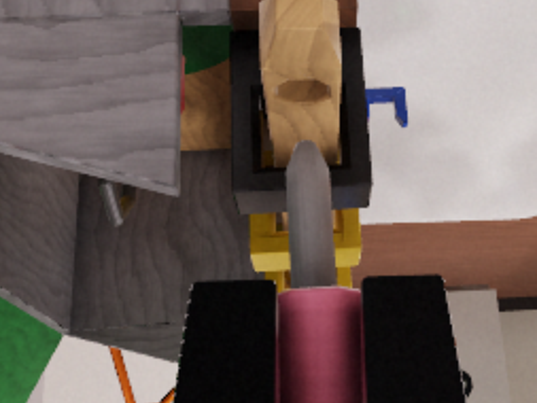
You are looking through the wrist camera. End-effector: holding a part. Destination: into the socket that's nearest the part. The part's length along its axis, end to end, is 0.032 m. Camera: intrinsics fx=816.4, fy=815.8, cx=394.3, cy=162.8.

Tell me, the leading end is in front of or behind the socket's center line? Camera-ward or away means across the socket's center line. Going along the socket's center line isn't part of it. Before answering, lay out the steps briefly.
Leading end at [305, 142], socket at [302, 92]
Gap along the axis ≈ 5.4 mm
Pushed straight in, it lands at [303, 101]
Its miss has a component of 8.9 px away from the viewer
Scale that way ≈ 3.75 px/mm
Offset = 8.9 / 3.75 = 2.4 mm
=> behind
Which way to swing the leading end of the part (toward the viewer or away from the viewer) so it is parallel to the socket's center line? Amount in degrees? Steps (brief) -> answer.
Leading end at [305, 142]
20 mm back along its center line: [315, 309]
If it were straight, that would be at [313, 310]
The difference has a component of 0.7 px toward the viewer
At about 1.89 px/mm, that's 0.7 / 1.89 = 0.4 mm
Its rear end leans asin(0.4 / 20) = 1° that way, so its leading end points away from the viewer
=> toward, 1°
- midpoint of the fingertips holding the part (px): [318, 312]
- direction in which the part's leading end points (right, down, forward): [-0.09, -0.92, 0.38]
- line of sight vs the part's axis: 66°
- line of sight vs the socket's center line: 63°
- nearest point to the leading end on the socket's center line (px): [304, 134]
